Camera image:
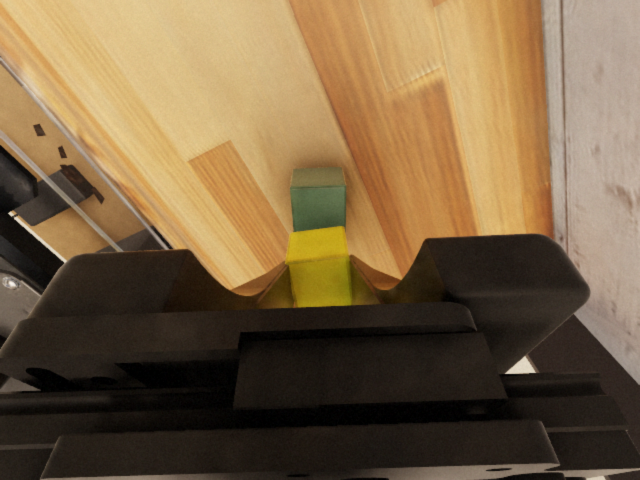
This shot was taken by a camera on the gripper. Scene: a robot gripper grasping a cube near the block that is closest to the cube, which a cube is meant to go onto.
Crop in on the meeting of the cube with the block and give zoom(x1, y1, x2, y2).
zoom(220, 110, 410, 300)
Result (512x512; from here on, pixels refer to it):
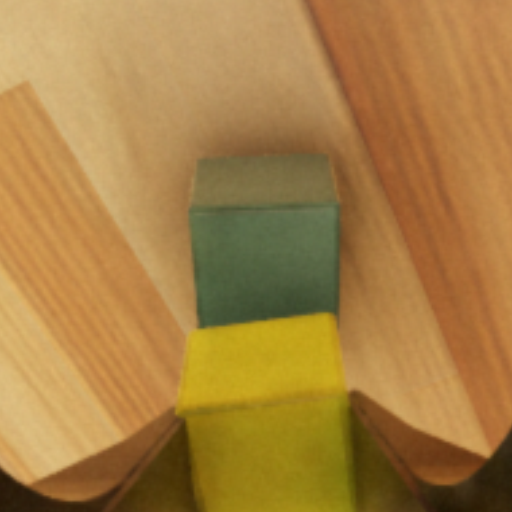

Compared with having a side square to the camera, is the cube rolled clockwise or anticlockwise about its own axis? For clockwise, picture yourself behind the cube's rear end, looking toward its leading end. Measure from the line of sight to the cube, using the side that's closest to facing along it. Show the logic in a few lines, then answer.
Across its leading end, its midline runs from [200, 393] to [342, 375]
Square to the camera, that would run from [199, 385] to [342, 383]
So it's rolled about 7° anticlockwise
So: anticlockwise

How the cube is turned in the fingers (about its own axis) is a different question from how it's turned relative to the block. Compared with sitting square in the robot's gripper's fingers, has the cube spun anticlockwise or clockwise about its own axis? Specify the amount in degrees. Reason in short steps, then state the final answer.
Across its leading end, its midline runs from [200, 393] to [342, 375]
Square in the fingers, that would run from [200, 387] to [342, 381]
So it's rolled about 5° anticlockwise
So: anticlockwise, 5°

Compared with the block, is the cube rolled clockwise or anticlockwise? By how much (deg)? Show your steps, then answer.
Across its leading end, its midline runs from [200, 393] to [342, 375]
Matched to the block, that would run from [199, 386] to [342, 382]
So it's rolled about 6° anticlockwise
So: anticlockwise, 6°

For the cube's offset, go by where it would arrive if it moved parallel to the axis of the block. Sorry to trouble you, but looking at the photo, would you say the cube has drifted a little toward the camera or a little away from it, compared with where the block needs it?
away

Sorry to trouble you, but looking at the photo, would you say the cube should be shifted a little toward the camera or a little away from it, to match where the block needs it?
toward

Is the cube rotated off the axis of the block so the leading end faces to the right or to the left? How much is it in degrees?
0°

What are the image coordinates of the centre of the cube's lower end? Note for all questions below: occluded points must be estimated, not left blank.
[271, 384]

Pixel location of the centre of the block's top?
[268, 338]

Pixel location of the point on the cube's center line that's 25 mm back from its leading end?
[272, 459]

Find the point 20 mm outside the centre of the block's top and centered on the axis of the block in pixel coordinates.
[270, 393]

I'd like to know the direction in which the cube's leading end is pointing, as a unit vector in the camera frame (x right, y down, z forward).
[-0.01, -0.49, 0.87]

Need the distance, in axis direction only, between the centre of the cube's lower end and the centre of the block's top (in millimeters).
14.8 mm

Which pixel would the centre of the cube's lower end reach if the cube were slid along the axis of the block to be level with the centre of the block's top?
[270, 344]
